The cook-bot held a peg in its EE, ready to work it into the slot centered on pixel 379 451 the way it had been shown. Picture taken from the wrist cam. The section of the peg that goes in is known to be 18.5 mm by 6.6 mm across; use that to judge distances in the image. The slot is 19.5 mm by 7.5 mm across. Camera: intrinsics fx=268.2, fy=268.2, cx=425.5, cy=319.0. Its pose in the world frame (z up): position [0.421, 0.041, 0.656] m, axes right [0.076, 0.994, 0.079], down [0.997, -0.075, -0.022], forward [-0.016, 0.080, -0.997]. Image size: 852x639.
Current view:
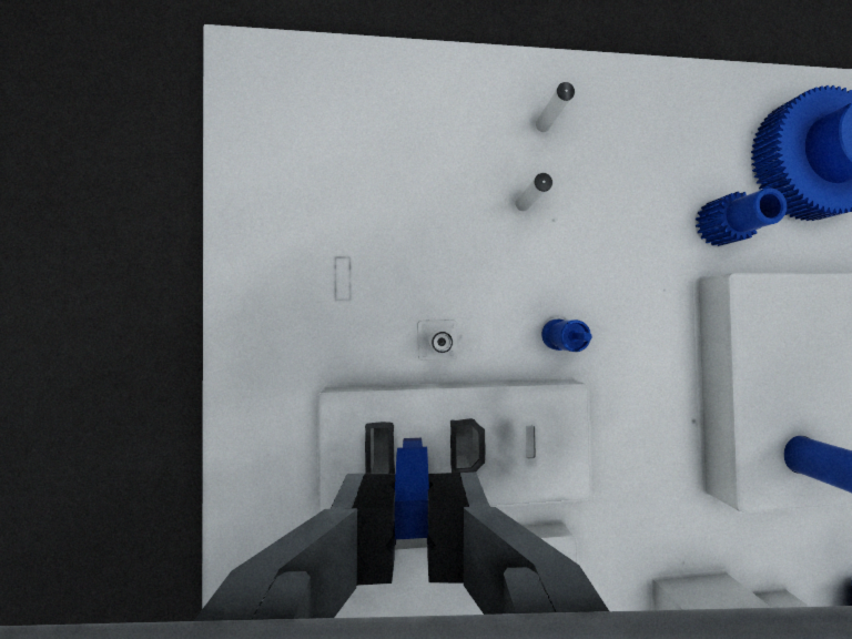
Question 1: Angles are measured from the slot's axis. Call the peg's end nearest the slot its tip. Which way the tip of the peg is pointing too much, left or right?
It points too much to the right.
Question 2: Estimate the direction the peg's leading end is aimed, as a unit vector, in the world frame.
[-0.02, 0.04, -1.00]
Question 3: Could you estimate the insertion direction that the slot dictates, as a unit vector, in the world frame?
[0.00, 0.00, -1.00]
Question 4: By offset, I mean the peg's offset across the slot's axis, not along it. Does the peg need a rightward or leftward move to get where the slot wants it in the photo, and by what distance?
Leftward, 13.0 mm
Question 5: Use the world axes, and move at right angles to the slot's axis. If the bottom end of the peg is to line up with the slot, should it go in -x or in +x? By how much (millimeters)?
2.2 mm +x
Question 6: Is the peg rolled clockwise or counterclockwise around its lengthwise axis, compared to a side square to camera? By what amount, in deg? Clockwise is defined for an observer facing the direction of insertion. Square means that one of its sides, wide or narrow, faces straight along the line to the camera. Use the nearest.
2° counterclockwise
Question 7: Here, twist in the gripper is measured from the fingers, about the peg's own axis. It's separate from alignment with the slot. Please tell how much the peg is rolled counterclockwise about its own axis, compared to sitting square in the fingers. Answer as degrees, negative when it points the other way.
2
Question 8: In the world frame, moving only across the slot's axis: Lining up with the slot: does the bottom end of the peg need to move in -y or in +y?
-y
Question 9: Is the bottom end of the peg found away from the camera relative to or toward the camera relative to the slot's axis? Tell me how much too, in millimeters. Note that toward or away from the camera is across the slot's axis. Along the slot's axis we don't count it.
4.2 mm toward
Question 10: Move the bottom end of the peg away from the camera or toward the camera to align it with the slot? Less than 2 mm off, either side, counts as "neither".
away
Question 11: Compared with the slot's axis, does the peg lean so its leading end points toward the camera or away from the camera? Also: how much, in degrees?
1° toward
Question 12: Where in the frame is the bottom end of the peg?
(413, 464)
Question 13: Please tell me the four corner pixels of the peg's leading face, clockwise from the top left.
(403, 438), (421, 437), (422, 489), (404, 490)
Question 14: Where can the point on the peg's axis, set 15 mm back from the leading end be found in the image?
(412, 491)
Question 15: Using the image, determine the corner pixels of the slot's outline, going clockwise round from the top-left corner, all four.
(370, 428), (388, 427), (389, 474), (370, 475)
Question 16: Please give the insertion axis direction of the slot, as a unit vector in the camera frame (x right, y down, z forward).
[-0.08, 0.02, 1.00]
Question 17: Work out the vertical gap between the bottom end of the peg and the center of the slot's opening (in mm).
17.4
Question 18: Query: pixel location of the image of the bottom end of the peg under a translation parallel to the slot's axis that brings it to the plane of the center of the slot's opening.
(411, 442)
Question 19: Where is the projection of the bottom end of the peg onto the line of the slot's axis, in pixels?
(375, 474)
